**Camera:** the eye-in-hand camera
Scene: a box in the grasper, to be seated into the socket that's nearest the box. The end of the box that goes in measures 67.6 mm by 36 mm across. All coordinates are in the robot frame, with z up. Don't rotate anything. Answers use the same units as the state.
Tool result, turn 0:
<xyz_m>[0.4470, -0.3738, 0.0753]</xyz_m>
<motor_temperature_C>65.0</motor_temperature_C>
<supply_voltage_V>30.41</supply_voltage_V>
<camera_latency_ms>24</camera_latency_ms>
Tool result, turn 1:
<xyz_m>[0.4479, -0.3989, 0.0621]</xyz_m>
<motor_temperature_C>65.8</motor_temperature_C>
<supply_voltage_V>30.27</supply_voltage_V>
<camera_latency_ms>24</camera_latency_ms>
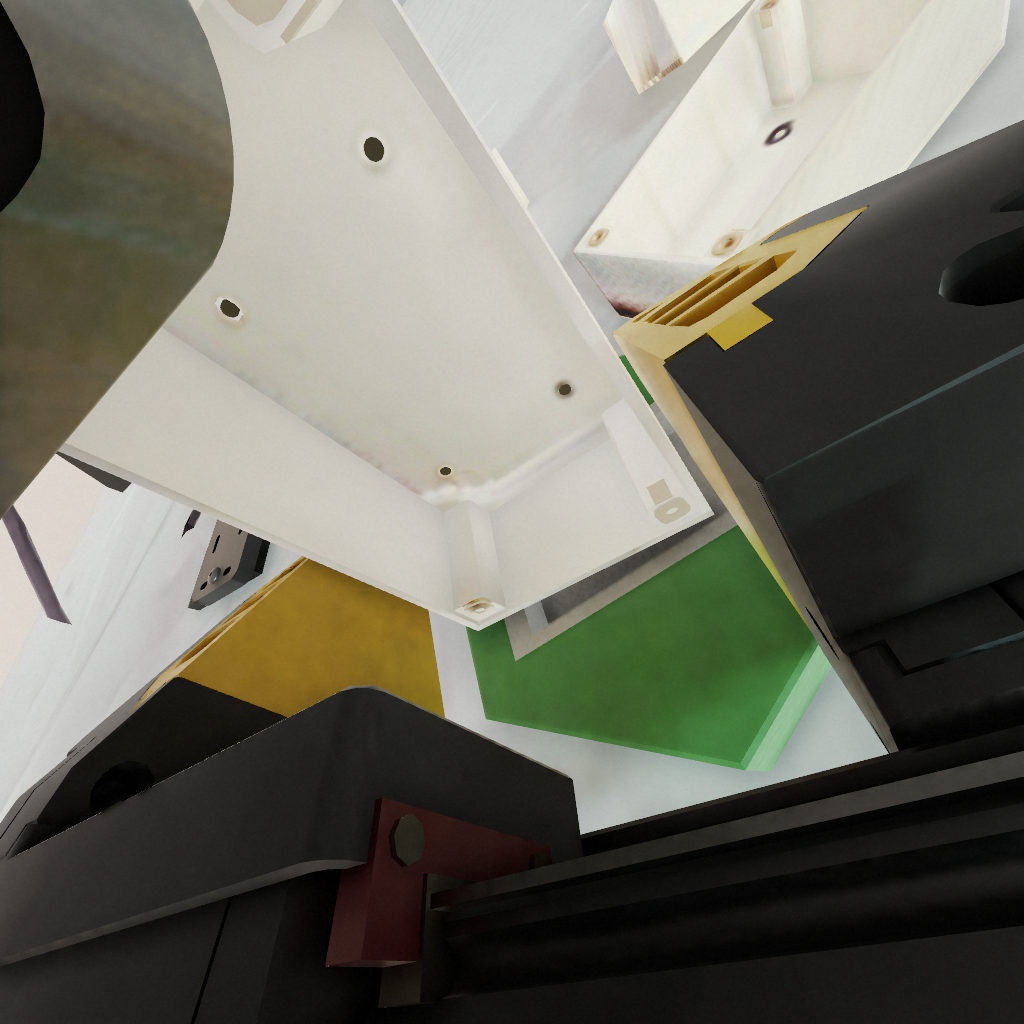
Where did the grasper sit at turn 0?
[0.4470, -0.3738, 0.0753]

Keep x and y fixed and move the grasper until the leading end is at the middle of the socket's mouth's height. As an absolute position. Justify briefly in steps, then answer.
Now at [0.4479, -0.3989, 0.0621]
Move by [0.0000, 0.0000, -0.0102]
x: 0.4479 + 0.0000 = 0.4479
y: -0.3989 + 0.0000 = -0.3989
z: 0.0621 - 0.0102 = 0.0519
Answer: [0.4479, -0.3989, 0.0519]

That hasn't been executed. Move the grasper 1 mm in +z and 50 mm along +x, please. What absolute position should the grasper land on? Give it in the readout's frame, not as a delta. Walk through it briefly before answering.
Now at [0.4479, -0.3989, 0.0621]
Move by [0.0500, 0.0000, 0.0010]
x: 0.4479 + 0.0500 = 0.4979
y: -0.3989 + 0.0000 = -0.3989
z: 0.0621 + 0.0010 = 0.0631
Answer: [0.4979, -0.3989, 0.0631]

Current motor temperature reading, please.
65.8 C
